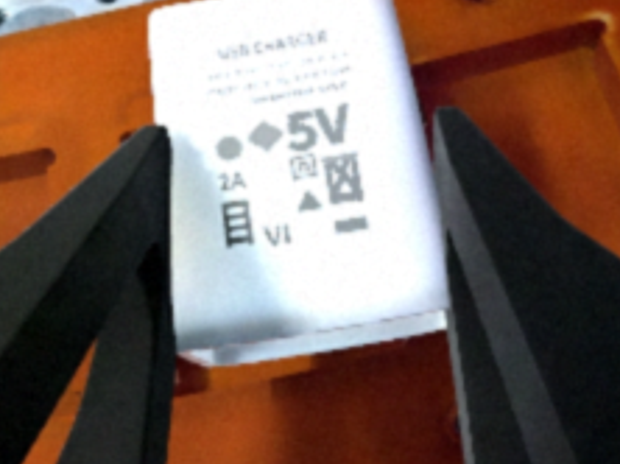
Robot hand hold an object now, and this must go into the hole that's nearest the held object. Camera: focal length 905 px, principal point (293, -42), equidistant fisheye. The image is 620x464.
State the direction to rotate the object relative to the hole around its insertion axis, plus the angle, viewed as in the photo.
counterclockwise, 4°
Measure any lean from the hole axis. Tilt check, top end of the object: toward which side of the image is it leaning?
Left
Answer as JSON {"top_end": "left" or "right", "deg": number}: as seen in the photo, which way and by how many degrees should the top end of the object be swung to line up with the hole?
{"top_end": "right", "deg": 2}
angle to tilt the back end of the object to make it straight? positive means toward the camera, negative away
-6°
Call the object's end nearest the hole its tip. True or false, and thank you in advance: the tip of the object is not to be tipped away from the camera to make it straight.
True
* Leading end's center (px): (304, 195)
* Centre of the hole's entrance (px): (252, 235)
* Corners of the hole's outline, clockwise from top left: (117, 131), (335, 82), (408, 346), (159, 401)
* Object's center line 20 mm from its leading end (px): (291, 154)
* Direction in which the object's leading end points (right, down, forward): [0.09, 0.49, 0.86]
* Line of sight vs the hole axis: 20°
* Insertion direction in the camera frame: [0.08, 0.59, 0.80]
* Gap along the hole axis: 14.5 mm
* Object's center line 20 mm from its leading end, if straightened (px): (293, 137)
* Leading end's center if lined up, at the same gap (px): (240, 203)
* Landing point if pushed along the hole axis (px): (310, 228)
